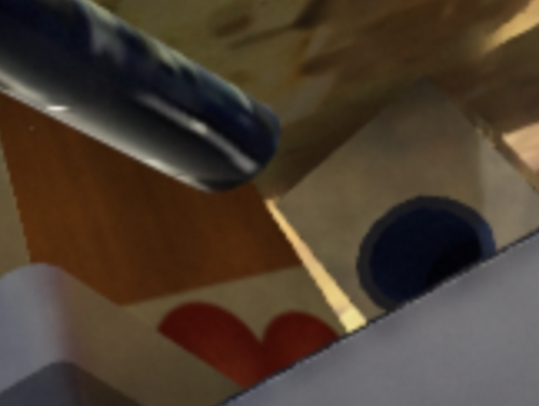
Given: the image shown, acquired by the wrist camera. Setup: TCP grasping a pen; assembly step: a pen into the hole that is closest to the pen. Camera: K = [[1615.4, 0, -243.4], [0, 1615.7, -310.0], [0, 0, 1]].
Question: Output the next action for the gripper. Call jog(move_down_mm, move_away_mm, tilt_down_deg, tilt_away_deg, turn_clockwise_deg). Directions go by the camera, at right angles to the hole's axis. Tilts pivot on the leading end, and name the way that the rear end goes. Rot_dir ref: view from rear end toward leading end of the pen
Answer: jog(0.0, -2.6, 0, -7, 0)
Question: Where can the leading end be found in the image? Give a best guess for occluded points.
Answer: (237, 149)
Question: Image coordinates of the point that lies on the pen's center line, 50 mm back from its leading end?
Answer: (40, 36)
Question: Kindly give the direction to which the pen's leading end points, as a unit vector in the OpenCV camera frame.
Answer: [0.67, 0.45, 0.59]
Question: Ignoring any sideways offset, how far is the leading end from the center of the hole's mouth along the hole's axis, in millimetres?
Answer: 79 mm
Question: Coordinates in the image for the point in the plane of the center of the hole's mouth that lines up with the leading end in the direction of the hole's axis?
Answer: (410, 249)
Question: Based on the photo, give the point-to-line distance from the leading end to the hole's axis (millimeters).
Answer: 3 mm
